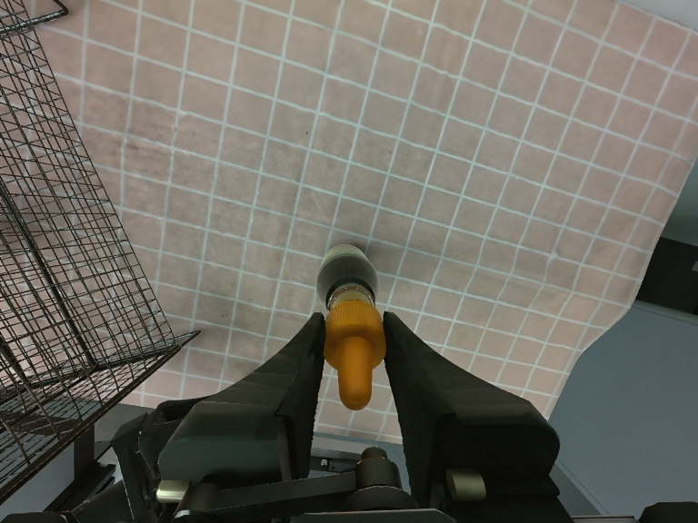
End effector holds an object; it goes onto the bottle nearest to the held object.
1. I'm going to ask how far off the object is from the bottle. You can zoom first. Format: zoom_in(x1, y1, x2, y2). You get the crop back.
zoom_in(250, 260, 450, 460)
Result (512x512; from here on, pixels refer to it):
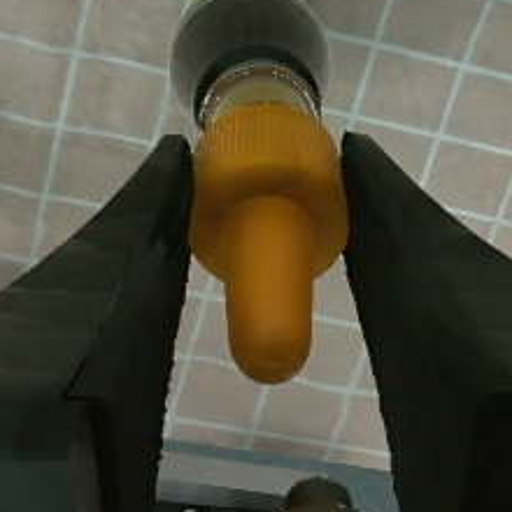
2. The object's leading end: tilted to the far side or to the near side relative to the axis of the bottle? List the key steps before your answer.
If it were straight, the object would be seen about 27° from end-on
It's seen about 36° from end-on
Its tail end leans 36 - 27 = 9° to the far side, so its leading end points to the near side
So: near side
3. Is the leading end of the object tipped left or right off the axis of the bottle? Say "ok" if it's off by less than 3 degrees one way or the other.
right
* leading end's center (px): (265, 166)
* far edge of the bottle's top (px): (273, 207)
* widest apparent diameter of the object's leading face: 147 px
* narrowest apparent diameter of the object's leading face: 124 px
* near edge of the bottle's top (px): (256, 101)
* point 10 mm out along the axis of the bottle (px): (268, 177)
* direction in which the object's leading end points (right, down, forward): [0.00, -0.33, 0.94]
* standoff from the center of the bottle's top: 4.8 mm
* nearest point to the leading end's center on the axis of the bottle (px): (266, 165)
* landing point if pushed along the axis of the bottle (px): (264, 156)
